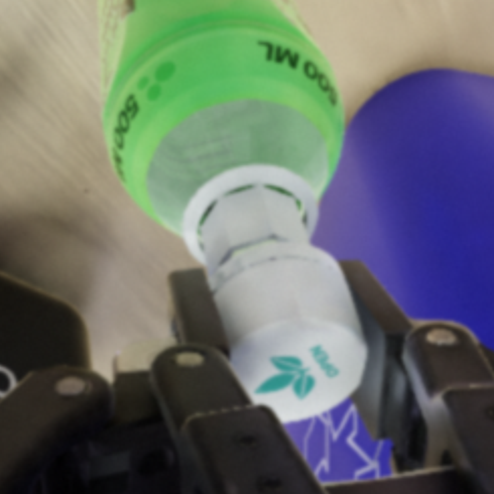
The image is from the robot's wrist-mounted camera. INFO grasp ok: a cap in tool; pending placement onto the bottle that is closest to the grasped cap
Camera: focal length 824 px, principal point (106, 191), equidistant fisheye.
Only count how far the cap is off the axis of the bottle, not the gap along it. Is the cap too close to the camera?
Yes.

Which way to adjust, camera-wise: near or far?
Far.
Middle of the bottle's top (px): (265, 278)
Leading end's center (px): (272, 297)
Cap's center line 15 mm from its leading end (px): (286, 353)
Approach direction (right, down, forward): [-0.03, -0.60, 0.80]
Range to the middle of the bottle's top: 17.8 cm
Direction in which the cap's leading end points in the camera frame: [-0.03, -0.60, 0.80]
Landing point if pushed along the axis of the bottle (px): (262, 257)
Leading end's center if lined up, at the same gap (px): (274, 318)
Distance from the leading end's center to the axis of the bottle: 6 mm
